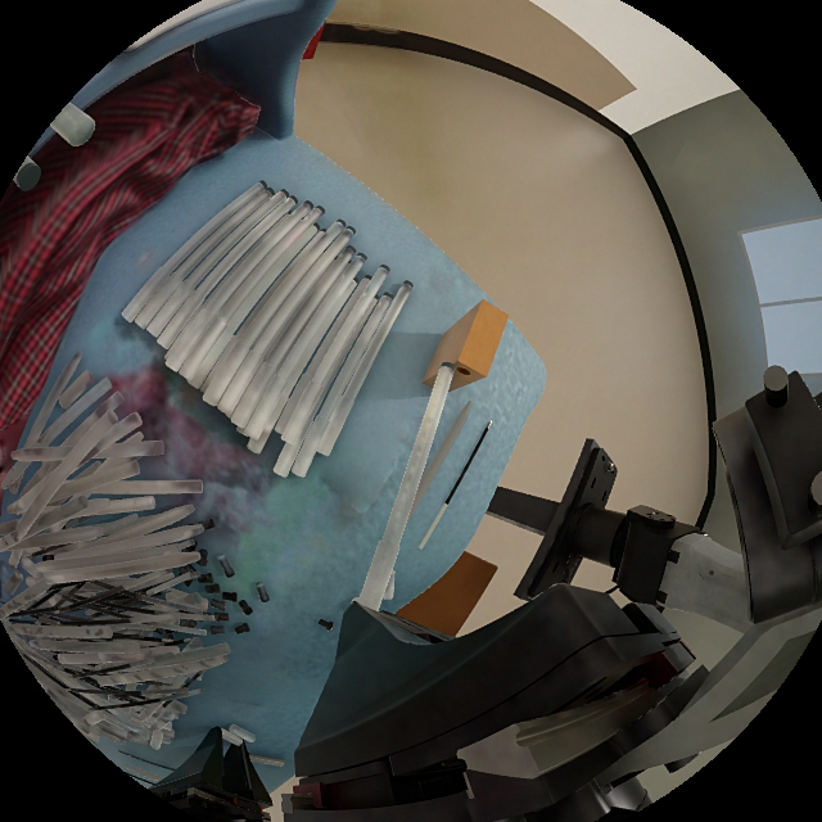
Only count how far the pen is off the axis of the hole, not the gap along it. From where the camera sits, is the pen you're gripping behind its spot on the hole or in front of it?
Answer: In front

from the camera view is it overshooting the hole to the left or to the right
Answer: to the left

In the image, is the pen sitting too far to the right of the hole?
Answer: No

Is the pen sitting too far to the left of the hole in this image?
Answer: Yes

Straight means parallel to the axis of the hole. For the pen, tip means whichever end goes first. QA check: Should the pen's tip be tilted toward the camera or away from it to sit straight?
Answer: The tip should be tilted 13° toward the camera.

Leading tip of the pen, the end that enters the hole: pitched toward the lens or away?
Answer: Away

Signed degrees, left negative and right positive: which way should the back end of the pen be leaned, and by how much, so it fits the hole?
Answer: -5°
